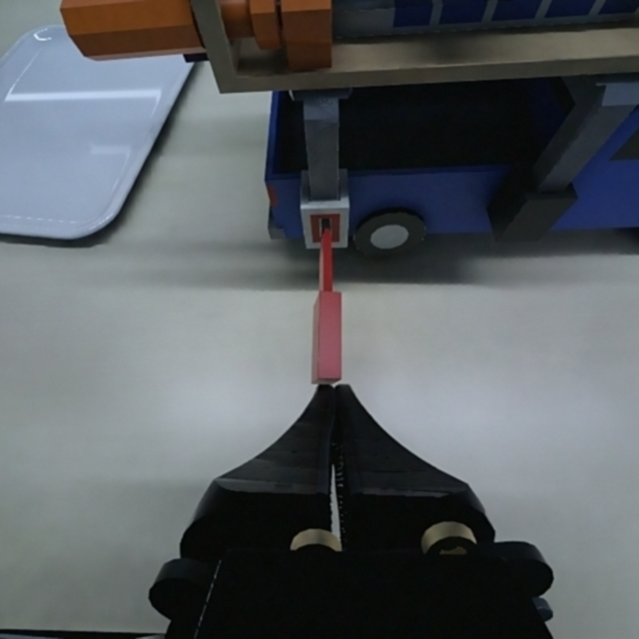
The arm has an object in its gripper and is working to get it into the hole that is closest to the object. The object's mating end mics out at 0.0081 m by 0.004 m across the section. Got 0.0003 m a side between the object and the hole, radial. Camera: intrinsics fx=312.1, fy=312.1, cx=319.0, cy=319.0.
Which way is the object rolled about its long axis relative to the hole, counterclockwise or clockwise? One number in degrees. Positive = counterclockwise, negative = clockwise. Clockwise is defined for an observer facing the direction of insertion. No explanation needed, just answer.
-12
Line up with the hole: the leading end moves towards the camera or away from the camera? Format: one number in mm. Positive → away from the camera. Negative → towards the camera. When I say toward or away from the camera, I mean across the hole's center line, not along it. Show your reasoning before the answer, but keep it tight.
Leading end at [325, 231], hole at [325, 228]
Gap along the axis ≈ 3.8 mm
Pushed straight in, it lands at [325, 225]
Its miss has a component of 3.5 px towards the camera
Scale that way ≈ 1.35 px/mm
Offset = 3.5 / 1.35 = 2.6 mm
=> +2.6
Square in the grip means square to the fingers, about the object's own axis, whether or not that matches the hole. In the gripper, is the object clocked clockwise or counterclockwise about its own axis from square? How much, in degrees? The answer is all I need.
Clockwise, 11°
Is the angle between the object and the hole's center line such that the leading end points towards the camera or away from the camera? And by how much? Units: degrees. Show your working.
If it were straight, the object would be seen about 52° from end-on
It's seen about 56° from end-on
Its back end leans 56 - 52 = 4° away from the camera, so its leading end points towards the camera
=> Towards, 4°
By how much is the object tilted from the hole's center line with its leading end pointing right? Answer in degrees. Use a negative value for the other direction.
+1
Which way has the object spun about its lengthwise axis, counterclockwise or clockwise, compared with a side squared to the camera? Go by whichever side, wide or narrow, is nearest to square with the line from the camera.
Clockwise
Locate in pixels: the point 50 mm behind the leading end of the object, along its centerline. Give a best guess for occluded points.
[324, 331]
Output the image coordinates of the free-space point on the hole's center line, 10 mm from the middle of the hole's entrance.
[325, 245]
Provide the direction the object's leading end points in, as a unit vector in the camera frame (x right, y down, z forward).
[0.02, -0.95, 0.32]
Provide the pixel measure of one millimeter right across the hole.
2.0
